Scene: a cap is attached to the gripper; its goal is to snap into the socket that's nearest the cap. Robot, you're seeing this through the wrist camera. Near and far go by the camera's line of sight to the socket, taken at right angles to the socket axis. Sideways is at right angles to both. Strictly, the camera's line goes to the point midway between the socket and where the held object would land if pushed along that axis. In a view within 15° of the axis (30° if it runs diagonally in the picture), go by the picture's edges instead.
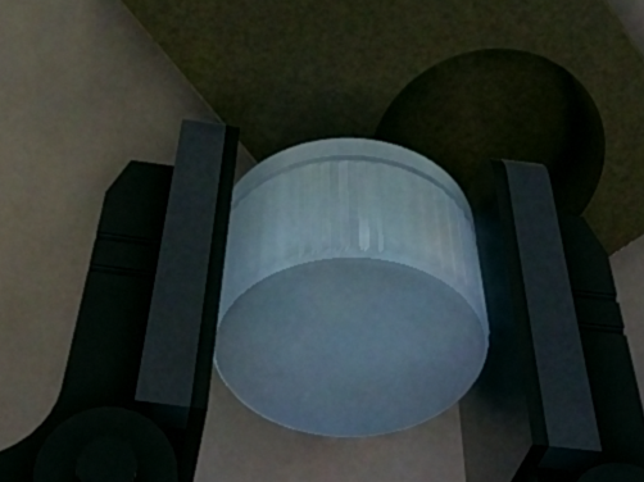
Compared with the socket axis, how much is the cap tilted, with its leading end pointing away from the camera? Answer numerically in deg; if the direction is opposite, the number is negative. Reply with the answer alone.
-12
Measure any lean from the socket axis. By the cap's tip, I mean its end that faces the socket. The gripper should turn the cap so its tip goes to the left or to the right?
So the tip goes to the left.
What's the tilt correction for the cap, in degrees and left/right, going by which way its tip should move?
11° left
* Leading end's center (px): (345, 234)
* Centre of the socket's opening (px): (487, 160)
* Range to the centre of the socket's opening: 15.7 cm
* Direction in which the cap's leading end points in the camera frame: [0.01, -0.55, 0.84]
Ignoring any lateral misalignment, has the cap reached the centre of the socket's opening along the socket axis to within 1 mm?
No
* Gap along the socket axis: 16.5 mm
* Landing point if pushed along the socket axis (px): (329, 171)
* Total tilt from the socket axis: 16°
